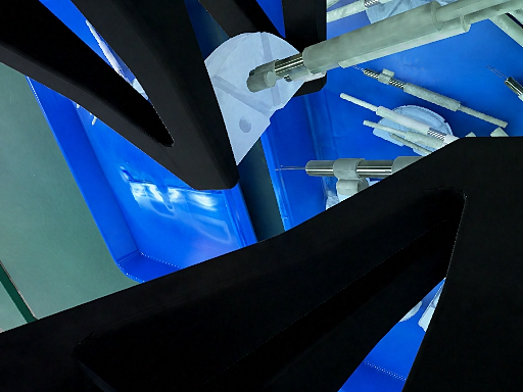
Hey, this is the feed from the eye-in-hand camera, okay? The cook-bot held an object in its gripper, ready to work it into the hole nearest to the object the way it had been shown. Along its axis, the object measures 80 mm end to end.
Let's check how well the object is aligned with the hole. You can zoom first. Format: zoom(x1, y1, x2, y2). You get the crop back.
zoom(200, 60, 420, 280)
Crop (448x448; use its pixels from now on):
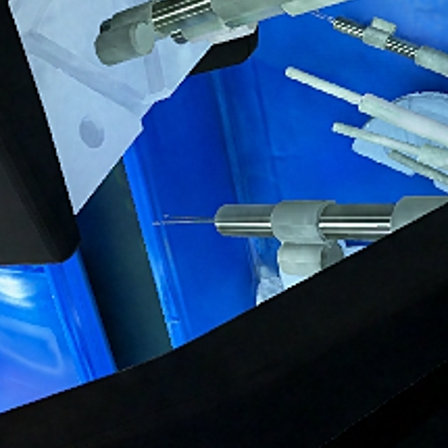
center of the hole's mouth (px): (90, 131)
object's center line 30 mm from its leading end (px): (374, 222)
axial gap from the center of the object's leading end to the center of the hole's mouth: 0.1 mm
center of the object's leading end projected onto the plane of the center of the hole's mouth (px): (157, 219)
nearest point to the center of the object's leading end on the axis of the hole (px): (91, 131)
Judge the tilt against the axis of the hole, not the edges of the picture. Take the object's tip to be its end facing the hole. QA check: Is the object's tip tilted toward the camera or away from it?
The tip is tilted 7° away from the camera.
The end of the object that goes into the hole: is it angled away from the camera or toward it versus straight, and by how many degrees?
Away from the camera, 7°
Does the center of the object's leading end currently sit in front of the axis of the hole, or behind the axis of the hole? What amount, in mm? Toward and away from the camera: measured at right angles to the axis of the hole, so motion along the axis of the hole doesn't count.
behind, 8.4 mm
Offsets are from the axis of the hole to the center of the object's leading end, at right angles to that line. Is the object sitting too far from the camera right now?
Yes
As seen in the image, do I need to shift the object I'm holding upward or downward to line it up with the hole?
upward
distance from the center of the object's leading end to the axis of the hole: 13.8 mm
